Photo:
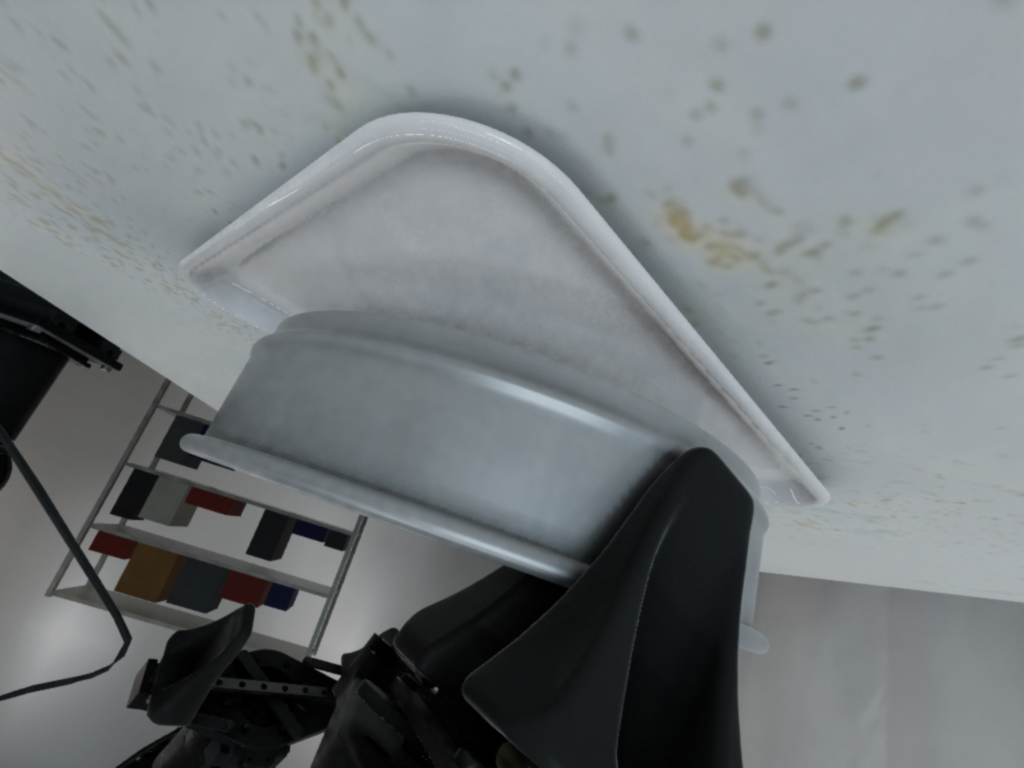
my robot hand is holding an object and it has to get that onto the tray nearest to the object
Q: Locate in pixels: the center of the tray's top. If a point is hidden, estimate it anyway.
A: [524, 405]

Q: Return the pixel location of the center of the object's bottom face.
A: [507, 434]

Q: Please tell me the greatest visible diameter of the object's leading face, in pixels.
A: 509 px

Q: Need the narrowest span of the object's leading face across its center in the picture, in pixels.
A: 126 px

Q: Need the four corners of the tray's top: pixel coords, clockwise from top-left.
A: [159, 278], [459, 57], [844, 516], [538, 475]

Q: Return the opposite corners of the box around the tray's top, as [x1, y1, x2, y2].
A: [159, 57, 844, 516]

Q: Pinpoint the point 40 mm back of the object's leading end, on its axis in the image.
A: [474, 529]

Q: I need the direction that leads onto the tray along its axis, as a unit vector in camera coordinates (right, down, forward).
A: [0.28, -0.90, 0.32]

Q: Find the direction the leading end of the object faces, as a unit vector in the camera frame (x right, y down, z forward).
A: [0.31, -0.90, 0.32]

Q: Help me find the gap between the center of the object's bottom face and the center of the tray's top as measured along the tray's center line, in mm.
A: 18.0 mm

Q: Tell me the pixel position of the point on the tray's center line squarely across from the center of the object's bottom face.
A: [513, 442]

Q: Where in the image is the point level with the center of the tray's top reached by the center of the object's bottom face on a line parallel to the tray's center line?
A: [519, 395]

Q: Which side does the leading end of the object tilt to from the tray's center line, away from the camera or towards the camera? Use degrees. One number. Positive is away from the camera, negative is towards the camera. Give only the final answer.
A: 0

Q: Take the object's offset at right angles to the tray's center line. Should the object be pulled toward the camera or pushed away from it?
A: pushed

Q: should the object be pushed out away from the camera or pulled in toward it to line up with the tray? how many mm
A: pushed out away from the camera, 11.5 mm

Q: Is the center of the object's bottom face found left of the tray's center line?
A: yes

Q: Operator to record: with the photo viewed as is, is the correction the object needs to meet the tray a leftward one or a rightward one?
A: Rightward

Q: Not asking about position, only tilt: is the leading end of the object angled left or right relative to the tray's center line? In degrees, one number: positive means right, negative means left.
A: +2
